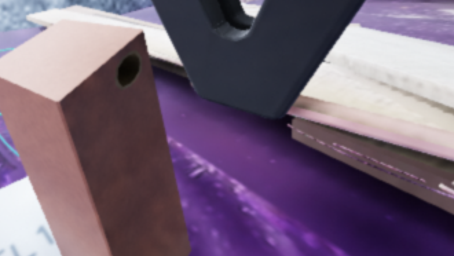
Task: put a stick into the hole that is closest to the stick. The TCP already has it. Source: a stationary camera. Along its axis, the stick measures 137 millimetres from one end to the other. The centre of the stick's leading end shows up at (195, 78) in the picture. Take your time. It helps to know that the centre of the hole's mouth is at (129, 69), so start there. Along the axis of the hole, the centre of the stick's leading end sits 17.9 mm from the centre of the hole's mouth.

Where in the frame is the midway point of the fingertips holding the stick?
(242, 99)
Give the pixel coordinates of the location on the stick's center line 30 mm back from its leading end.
(402, 132)
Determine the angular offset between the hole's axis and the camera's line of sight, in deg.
55°
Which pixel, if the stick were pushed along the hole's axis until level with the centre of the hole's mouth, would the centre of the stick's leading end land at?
(127, 62)
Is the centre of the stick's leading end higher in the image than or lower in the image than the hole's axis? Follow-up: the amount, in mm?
Higher, 1.7 mm
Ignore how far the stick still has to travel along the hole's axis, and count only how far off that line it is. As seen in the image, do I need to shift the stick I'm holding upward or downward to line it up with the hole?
downward
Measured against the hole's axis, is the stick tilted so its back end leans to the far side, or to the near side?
Far side
